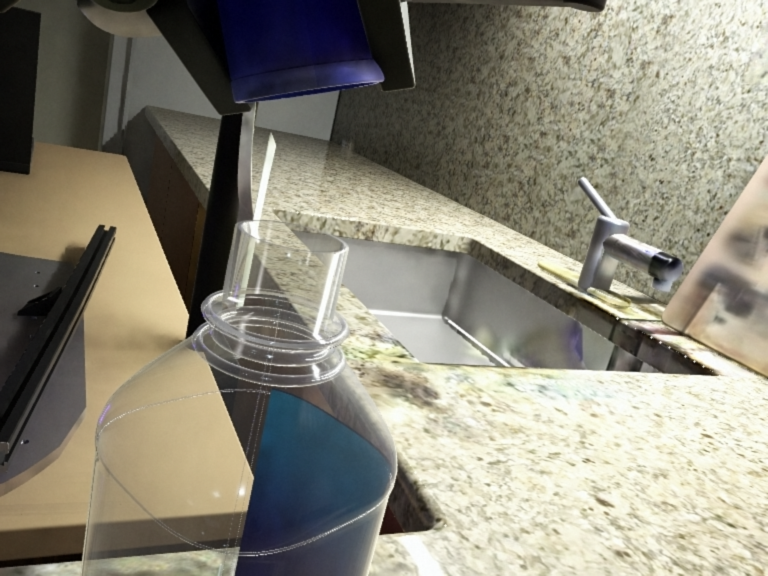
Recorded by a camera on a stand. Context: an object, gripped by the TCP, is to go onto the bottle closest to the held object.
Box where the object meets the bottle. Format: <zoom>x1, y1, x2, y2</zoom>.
<zoom>60, 0, 500, 440</zoom>
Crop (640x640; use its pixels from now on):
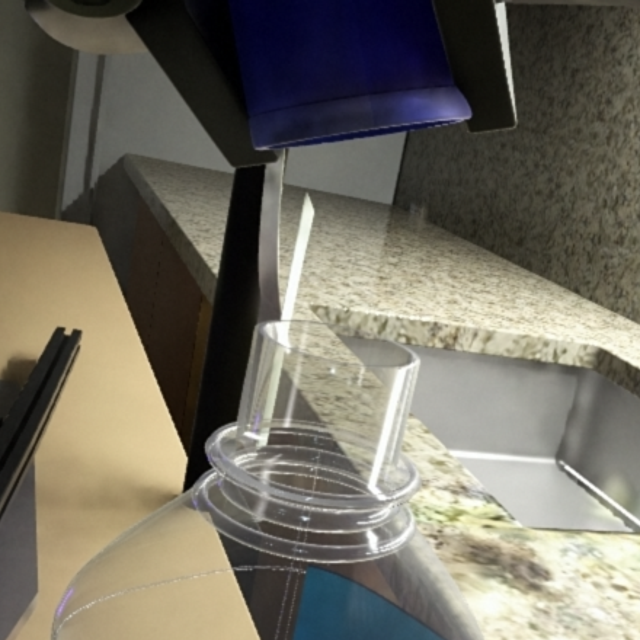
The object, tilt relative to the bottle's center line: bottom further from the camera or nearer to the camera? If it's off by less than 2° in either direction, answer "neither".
Nearer
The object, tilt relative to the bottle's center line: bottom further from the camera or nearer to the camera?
Nearer
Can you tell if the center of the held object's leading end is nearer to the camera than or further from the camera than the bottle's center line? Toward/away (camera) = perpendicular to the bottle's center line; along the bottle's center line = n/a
Nearer
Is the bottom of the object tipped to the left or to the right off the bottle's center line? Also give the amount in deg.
21° right
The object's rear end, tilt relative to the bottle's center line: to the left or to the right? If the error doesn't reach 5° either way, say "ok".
Left
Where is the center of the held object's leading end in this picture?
(364, 134)
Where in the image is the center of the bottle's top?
(338, 343)
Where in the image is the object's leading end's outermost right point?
(472, 118)
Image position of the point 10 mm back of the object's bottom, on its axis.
(351, 59)
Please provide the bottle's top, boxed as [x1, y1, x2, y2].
[254, 319, 420, 369]
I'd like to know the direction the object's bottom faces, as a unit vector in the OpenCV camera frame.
[0.14, 0.96, 0.26]
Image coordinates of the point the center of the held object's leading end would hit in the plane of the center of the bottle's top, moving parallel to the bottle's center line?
(324, 343)
